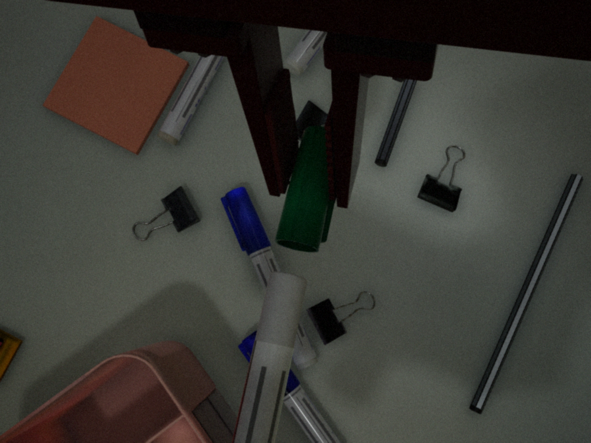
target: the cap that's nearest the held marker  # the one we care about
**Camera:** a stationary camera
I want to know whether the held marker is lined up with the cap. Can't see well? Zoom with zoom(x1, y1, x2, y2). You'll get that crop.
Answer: zoom(130, 140, 370, 380)
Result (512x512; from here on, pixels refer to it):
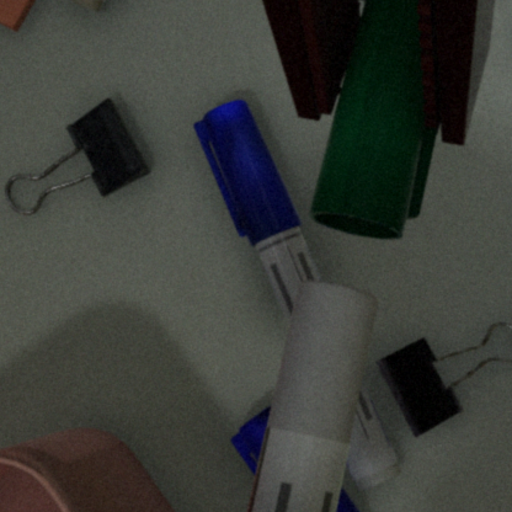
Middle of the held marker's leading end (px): (339, 289)
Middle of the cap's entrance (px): (355, 226)
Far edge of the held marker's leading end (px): (338, 294)
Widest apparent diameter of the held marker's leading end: 82 px
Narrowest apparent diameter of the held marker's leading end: 12 px
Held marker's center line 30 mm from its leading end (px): (299, 474)
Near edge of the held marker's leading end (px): (340, 282)
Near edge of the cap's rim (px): (357, 217)
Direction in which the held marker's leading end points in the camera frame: [0.21, -0.95, 0.24]
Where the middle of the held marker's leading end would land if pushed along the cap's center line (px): (354, 223)
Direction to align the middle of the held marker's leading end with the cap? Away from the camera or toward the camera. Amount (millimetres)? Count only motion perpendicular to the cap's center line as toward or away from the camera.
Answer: Away, 2.0 mm
